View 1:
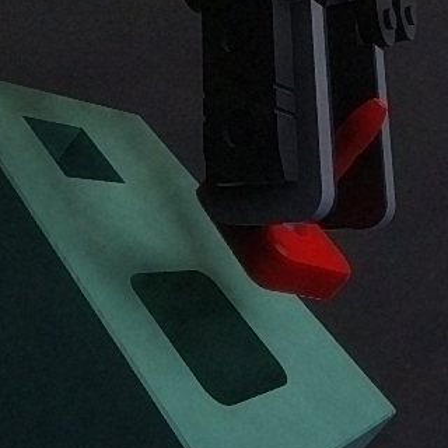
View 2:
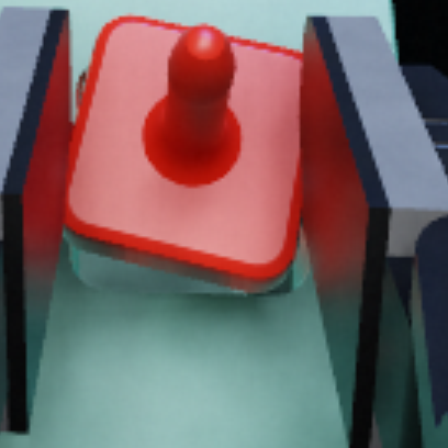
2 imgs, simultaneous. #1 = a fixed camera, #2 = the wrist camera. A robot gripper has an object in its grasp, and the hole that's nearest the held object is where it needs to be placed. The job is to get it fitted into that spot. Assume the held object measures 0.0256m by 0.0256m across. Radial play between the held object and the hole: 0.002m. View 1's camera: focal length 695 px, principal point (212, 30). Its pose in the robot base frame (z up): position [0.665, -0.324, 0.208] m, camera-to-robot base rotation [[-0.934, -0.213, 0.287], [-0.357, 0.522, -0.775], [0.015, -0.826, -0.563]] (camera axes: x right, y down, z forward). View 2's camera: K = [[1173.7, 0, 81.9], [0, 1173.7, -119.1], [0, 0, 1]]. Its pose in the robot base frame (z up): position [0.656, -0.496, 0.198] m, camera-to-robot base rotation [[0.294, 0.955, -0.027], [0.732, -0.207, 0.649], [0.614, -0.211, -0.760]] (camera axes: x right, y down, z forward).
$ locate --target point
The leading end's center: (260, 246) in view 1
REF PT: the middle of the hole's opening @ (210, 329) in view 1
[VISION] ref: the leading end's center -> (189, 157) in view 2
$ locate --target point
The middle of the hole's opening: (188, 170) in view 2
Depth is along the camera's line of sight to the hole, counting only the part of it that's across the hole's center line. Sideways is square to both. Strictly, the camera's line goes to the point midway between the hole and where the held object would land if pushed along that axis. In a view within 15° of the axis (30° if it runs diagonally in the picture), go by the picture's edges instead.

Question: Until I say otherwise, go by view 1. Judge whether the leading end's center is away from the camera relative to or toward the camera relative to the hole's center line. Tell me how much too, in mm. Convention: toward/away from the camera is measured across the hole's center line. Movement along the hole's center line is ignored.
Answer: away, 1 mm
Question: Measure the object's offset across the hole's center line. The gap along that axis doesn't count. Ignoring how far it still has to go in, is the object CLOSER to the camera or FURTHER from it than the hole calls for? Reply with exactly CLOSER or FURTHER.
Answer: FURTHER
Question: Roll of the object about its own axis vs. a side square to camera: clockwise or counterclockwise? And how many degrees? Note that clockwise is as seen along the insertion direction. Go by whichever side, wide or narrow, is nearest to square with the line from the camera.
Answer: clockwise, 32°
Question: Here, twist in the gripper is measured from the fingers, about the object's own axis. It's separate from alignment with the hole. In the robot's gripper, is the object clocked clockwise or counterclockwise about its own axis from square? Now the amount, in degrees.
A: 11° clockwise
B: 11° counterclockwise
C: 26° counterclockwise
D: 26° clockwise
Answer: A
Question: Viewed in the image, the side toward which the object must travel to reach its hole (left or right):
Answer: Right
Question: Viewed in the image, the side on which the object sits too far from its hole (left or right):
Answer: Left
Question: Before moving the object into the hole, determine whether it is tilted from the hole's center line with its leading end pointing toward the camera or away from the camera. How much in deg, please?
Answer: away, 1°
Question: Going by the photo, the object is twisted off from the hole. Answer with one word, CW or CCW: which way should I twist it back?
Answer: CCW
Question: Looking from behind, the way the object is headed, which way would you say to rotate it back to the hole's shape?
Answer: Counterclockwise.
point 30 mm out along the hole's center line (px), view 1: (307, 212)
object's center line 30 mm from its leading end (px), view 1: (359, 128)
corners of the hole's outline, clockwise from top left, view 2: (76, 57), (300, 60), (313, 296), (67, 289)
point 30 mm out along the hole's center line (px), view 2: (196, 100)
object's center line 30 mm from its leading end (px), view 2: (201, 66)
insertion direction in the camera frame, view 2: [0.06, 0.46, 0.89]
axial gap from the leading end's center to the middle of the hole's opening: 18 mm
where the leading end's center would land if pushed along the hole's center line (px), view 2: (185, 194)
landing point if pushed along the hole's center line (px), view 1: (202, 316)
